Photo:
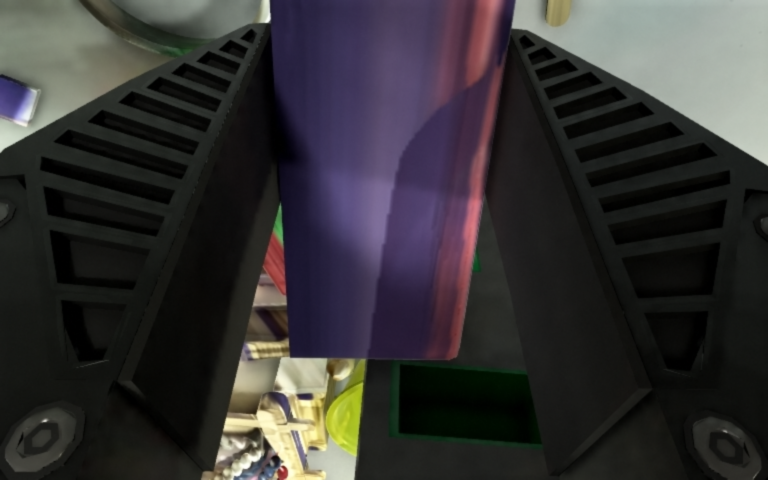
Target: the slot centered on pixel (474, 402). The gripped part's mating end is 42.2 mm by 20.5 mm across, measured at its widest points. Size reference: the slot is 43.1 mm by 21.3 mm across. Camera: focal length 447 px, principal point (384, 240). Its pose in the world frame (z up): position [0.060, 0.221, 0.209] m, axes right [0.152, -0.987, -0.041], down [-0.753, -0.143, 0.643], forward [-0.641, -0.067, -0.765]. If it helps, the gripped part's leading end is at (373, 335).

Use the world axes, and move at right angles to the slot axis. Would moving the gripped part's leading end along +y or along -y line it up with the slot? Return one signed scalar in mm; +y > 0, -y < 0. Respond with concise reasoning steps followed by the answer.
Move right ≈ 30.7 mm, along [0.08, -0.97, 0.22]
Move to the far side ≈ 0.3 mm, along [0.02, -0.22, -0.98]
y: 30.7 × -0.97 + 0.3 × -0.22 = -29.8 mm
Answer: -29.8
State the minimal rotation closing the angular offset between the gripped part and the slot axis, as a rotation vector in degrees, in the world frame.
[1, -7, -1]
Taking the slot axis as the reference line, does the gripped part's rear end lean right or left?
left
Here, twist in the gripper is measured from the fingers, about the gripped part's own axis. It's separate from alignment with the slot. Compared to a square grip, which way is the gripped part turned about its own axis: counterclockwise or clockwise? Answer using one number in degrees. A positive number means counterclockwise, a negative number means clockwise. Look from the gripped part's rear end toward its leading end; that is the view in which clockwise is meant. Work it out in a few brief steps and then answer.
Across its leading end, its midline runs from (295, 335) to (450, 336)
Square in the fingers, that would run from (295, 332) to (451, 338)
So it's rolled about 3° counterclockwise
Answer: +3
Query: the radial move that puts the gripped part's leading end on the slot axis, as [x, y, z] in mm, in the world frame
[2.5, -29.9, 6.4]
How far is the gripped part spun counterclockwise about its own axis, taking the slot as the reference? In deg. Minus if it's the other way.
+5
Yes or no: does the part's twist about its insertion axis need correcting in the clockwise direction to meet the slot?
Yes
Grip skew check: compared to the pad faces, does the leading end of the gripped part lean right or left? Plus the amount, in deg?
left, 2°
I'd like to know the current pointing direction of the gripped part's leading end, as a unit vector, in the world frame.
[-0.99, -0.10, 0.12]
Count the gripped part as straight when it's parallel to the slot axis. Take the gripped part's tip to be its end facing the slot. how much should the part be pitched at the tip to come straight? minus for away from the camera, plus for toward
-7°
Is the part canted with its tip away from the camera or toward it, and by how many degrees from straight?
Tip toward the camera, 7°
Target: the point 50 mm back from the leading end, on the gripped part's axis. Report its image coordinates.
(383, 161)
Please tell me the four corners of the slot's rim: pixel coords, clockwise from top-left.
(399, 364), (541, 375), (559, 445), (398, 433)
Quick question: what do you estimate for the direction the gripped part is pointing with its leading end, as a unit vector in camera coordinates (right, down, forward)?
[-0.05, 0.84, 0.54]
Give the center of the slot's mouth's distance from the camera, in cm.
13.7 cm
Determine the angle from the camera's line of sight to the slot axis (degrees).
33°
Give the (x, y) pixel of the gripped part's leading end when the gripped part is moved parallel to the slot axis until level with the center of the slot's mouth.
(370, 375)
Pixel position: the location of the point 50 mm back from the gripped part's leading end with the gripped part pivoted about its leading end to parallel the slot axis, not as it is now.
(387, 175)
